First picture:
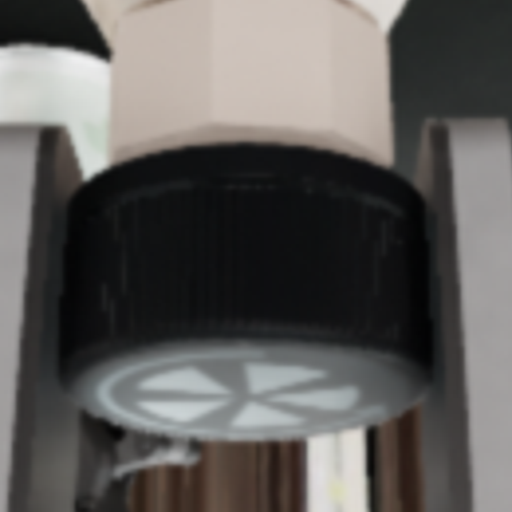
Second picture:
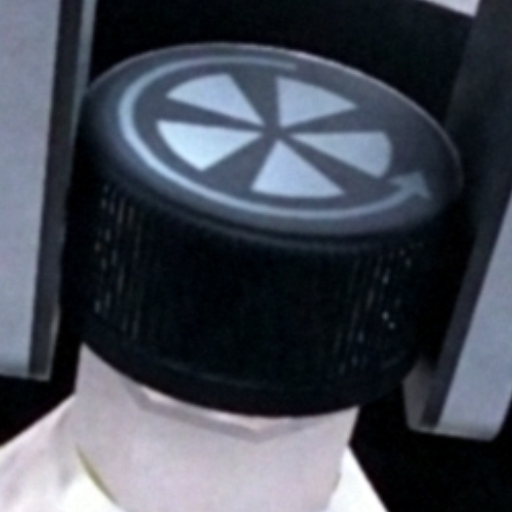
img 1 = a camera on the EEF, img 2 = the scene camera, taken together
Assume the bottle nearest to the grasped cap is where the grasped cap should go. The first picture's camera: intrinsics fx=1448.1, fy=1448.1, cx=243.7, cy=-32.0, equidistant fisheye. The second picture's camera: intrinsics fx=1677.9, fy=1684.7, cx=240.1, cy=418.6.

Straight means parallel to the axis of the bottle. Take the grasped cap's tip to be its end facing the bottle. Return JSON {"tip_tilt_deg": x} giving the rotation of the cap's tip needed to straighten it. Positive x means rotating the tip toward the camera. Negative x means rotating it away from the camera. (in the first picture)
{"tip_tilt_deg": 6}

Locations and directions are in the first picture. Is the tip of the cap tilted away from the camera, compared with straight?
Yes

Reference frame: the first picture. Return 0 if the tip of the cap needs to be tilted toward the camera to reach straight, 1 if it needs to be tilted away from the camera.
0
